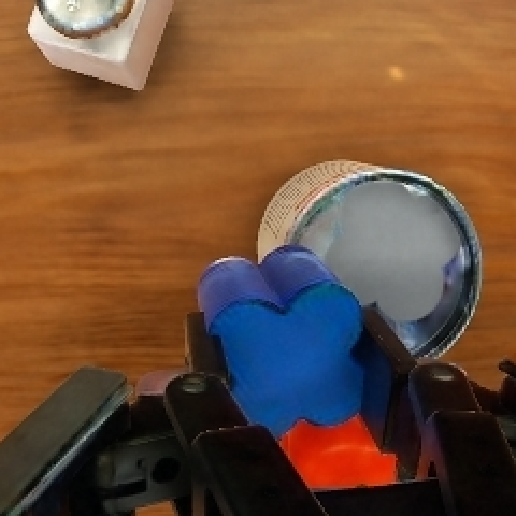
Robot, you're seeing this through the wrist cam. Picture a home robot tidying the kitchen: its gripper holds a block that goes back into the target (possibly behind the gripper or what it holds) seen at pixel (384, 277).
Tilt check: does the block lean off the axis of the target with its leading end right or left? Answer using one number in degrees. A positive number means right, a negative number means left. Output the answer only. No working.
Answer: -2

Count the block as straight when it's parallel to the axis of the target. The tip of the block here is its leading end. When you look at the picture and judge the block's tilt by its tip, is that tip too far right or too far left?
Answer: The tip is too far left.

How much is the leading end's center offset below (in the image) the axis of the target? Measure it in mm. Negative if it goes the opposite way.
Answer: 10

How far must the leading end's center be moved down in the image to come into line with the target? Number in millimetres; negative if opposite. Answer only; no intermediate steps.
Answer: -10

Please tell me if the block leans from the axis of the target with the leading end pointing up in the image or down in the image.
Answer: Up

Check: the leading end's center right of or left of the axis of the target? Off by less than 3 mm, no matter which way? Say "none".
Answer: Left

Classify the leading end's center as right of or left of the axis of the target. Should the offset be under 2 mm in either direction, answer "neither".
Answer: Left
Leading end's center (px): (266, 312)
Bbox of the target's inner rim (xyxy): [289, 181, 472, 369]
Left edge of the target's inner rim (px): (288, 277)
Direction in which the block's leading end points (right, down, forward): [-0.04, -0.32, 0.95]
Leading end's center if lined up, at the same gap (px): (387, 279)
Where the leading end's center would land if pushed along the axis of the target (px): (265, 309)
